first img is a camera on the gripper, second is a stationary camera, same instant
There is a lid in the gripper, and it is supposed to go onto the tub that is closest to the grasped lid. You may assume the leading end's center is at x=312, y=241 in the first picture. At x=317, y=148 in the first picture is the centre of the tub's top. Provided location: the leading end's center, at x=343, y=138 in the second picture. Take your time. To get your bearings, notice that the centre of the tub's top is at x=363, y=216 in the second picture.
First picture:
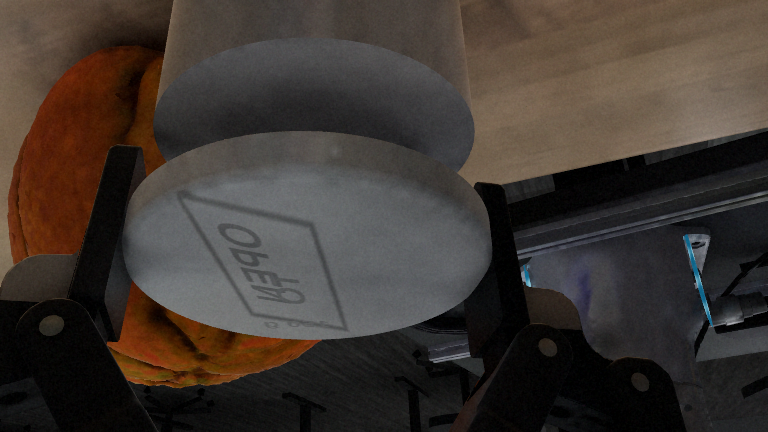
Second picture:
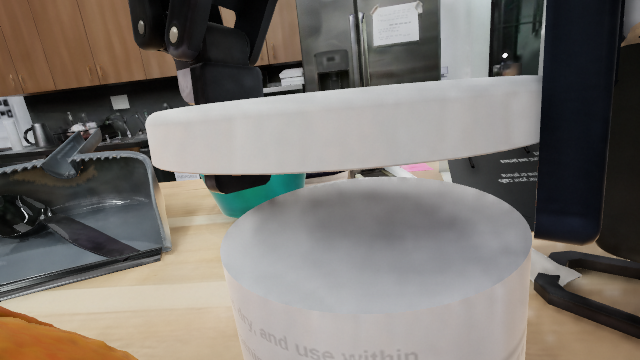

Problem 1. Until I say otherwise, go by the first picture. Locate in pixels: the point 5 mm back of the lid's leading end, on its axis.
x=312, y=261
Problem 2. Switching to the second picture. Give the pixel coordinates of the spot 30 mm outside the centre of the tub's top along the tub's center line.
x=353, y=99
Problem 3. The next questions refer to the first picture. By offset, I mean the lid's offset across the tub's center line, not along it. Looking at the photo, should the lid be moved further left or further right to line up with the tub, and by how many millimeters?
Further right, 1 mm
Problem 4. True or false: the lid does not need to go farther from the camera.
True
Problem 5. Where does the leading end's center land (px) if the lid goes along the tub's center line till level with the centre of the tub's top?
x=314, y=160
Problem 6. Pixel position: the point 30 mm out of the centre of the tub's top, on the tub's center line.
x=316, y=265
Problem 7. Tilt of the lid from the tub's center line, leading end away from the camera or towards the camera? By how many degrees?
4° away
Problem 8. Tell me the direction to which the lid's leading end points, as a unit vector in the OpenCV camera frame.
[-0.04, -0.85, 0.52]
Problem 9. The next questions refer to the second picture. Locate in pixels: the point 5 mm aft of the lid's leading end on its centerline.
x=341, y=116
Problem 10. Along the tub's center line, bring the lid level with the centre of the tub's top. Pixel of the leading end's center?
x=351, y=224
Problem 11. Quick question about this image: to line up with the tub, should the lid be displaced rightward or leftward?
It should be displaced rightward.
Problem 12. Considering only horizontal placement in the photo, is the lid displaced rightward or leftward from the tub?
It's displaced leftward.
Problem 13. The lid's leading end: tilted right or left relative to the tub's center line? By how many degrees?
1° left
